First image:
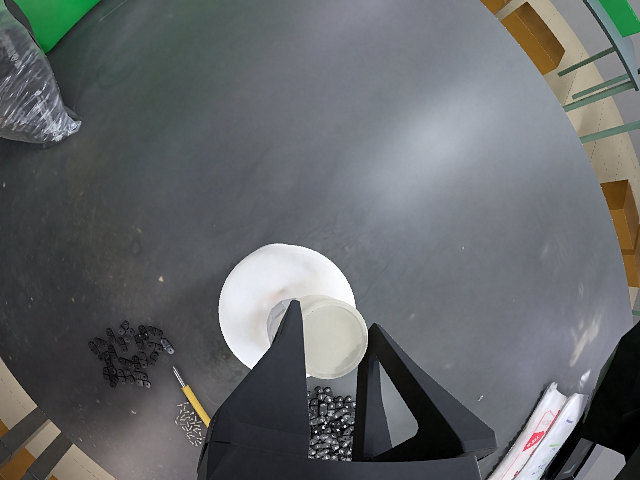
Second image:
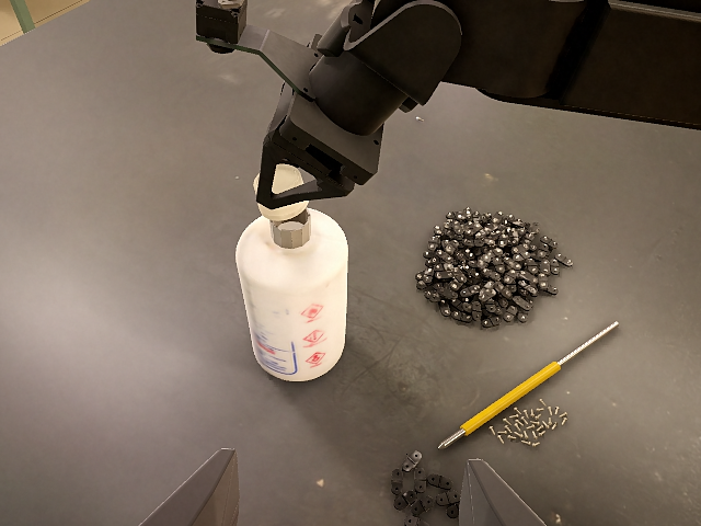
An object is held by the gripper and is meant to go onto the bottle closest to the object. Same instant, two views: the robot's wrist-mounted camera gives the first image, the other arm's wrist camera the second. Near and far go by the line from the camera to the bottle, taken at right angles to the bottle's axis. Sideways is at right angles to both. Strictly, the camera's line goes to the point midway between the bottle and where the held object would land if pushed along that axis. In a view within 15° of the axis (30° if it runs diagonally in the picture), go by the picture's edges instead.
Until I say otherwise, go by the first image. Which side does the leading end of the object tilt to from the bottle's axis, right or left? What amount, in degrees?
Left, 7°
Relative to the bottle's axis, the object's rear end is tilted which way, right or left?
Right
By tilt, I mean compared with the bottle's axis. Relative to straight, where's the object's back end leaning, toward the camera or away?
It's leaning toward the camera.
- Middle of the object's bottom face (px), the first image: [316, 332]
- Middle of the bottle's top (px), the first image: [297, 334]
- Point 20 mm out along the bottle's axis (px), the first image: [303, 347]
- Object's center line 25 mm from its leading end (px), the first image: [330, 340]
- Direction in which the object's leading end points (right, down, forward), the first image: [-0.26, 0.16, 0.95]
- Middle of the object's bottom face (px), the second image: [284, 203]
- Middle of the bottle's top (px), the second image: [290, 216]
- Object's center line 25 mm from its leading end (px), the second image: [277, 179]
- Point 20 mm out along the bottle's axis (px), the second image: [288, 198]
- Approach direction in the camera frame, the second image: [-0.03, 0.64, 0.77]
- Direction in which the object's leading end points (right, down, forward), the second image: [0.14, 0.65, 0.75]
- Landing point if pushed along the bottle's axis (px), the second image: [284, 209]
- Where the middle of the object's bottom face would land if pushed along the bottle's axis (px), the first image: [313, 328]
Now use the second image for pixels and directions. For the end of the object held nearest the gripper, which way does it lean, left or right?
left
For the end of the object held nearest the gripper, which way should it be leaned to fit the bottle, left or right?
right
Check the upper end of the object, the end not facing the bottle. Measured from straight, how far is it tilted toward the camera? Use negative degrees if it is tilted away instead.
-3°
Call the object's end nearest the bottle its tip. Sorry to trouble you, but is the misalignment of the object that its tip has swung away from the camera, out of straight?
No
